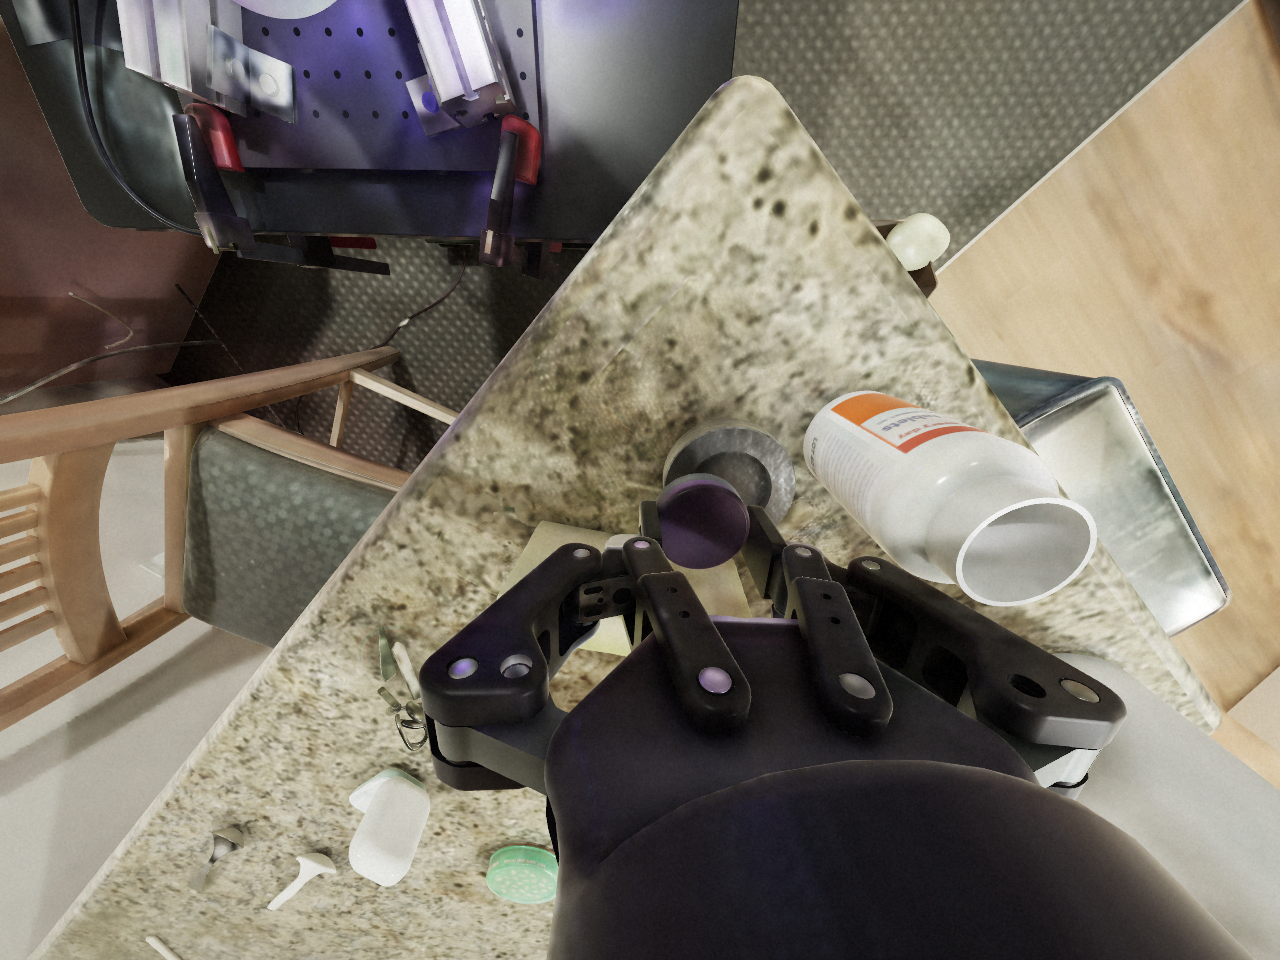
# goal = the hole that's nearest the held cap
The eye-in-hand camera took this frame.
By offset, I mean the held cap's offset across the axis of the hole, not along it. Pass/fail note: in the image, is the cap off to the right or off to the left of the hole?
Off to the left
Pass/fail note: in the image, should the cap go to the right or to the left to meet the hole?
To the right
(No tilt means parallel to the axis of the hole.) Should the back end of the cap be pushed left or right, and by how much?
Left, 4°
